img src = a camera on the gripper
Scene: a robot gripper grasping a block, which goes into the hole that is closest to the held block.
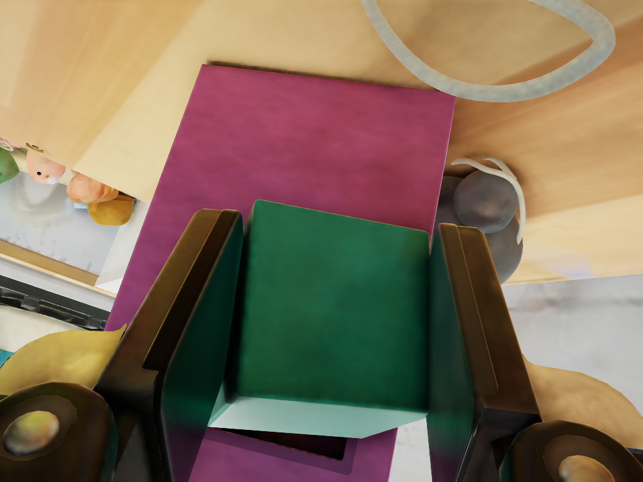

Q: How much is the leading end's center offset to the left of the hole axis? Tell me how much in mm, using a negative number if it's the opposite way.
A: -3

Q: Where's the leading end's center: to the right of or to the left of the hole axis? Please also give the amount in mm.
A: Right, 3 mm

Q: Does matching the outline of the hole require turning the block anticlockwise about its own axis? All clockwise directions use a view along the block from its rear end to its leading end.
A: No

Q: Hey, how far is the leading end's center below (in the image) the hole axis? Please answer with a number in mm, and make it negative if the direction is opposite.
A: -1

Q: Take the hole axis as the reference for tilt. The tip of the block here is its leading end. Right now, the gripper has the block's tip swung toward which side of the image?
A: Left

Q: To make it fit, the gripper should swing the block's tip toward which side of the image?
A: Right

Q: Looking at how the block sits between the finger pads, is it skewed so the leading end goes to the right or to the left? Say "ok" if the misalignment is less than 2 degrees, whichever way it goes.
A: Left

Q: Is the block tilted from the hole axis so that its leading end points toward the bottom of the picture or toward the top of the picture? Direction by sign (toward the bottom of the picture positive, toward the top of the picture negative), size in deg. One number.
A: 4

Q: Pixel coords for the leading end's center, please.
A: (291, 352)

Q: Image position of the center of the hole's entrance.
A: (285, 365)

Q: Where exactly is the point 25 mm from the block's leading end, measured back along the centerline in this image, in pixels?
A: (336, 310)

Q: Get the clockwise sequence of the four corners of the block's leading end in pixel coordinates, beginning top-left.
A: (223, 270), (362, 291), (363, 439), (204, 427)

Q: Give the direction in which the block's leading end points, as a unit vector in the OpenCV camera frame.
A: [-0.32, 0.42, 0.85]

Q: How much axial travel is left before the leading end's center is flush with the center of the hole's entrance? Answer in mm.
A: Can't tell exactly from nearly end-on: probably 7 to 20 mm. A look from the side would settle it.

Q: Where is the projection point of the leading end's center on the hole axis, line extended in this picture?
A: (277, 357)

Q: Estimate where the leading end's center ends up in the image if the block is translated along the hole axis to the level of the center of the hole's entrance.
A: (298, 360)
